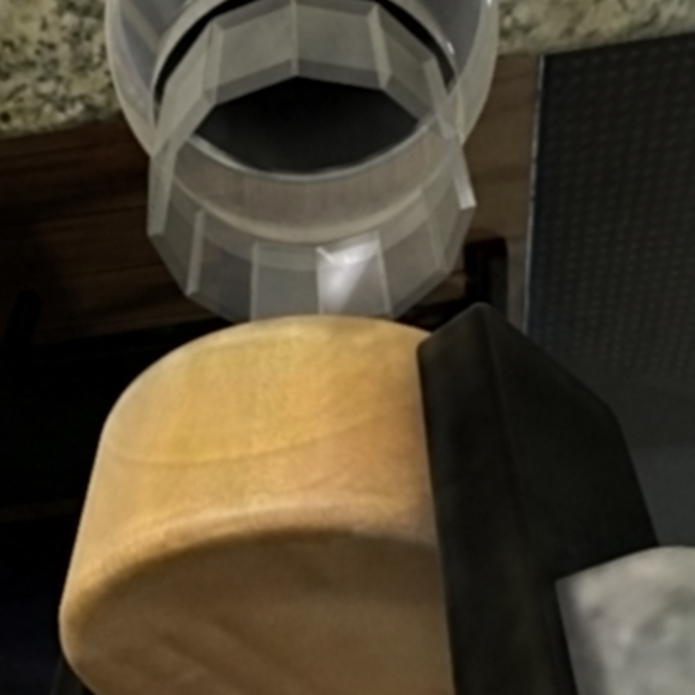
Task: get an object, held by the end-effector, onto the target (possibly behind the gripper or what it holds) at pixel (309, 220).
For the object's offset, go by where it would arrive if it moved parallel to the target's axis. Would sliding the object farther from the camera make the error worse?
Yes
